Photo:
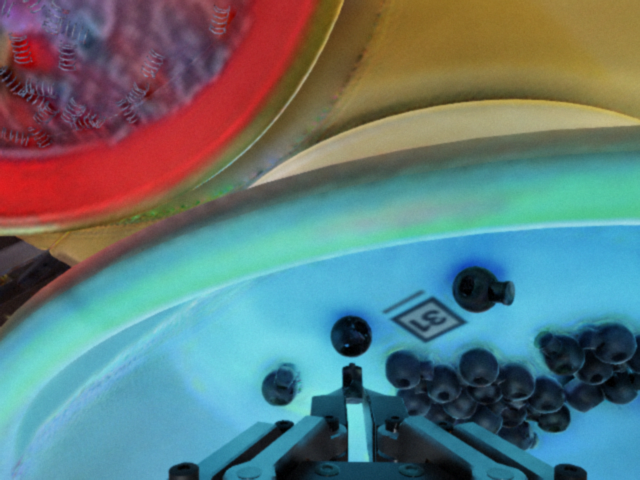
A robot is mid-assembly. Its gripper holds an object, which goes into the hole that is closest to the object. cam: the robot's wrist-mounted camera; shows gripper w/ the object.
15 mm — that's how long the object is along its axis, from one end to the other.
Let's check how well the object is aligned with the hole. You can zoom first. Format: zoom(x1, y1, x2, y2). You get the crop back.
zoom(280, 320, 390, 430)
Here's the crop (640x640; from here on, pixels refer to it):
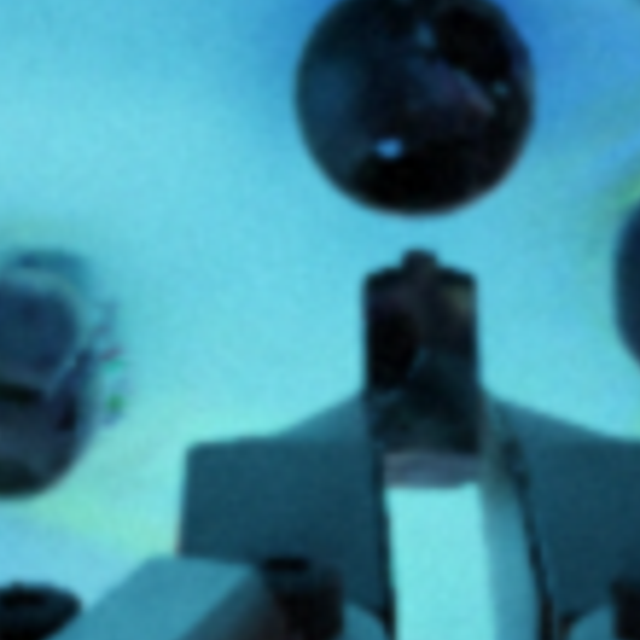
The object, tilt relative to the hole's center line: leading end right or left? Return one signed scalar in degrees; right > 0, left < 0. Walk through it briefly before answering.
Leading end at (418, 255)
10 mm back along its center line: (422, 394)
If it were straight, that would be at (420, 381)
The difference has a component of 1.8 px right
At about 14.53 px/mm, that's 1.8 / 14.53 = 0.1 mm
Its back end leans asin(0.1 / 10) = 1° that way, so its leading end points left
Final answer: -1
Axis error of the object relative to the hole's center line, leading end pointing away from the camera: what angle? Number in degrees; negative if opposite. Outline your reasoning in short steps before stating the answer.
If it were straight, the object would be seen about 58° from end-on
It's seen about 70° from end-on
Its back end leans 70 - 58 = 12° farther from the camera, so its leading end points closer to the camera
Final answer: -12
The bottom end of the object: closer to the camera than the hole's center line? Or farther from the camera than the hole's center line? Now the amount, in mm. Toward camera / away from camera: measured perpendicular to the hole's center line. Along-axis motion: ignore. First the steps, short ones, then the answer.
Leading end at (418, 255), hole at (415, 175)
Gap along the axis ≈ 7.7 mm
Pushed straight in, it lands at (416, 162)
Its miss has a component of 12.4 px closer to the camera
Scale that way ≈ 7.71 px/mm
Offset = 12.4 / 7.71 = 1.6 mm
Final answer: closer, 1.6 mm
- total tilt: 12 degrees
